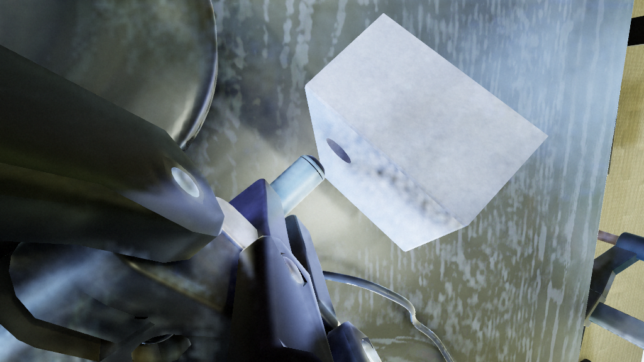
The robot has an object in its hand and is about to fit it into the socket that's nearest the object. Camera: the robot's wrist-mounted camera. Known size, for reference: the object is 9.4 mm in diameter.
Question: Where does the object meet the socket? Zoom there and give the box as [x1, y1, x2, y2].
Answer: [260, 90, 380, 210]
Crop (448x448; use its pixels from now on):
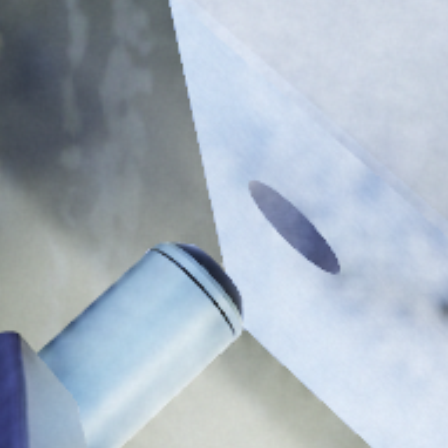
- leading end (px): (218, 270)
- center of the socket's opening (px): (293, 227)
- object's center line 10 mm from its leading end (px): (121, 360)
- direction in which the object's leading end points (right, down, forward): [0.71, -0.67, 0.21]
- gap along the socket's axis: 7 mm
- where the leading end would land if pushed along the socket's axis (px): (288, 202)
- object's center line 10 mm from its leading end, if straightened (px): (123, 363)
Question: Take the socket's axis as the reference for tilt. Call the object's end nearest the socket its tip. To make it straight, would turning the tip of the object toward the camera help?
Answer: Yes
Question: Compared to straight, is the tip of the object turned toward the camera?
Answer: No
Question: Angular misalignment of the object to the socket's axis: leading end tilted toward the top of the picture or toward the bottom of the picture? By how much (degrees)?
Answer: 1.3° down
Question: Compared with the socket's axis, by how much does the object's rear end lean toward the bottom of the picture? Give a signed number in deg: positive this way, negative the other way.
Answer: -1.3
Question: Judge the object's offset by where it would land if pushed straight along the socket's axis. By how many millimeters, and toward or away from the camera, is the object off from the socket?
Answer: 4 mm toward the camera.
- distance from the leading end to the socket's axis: 5 mm
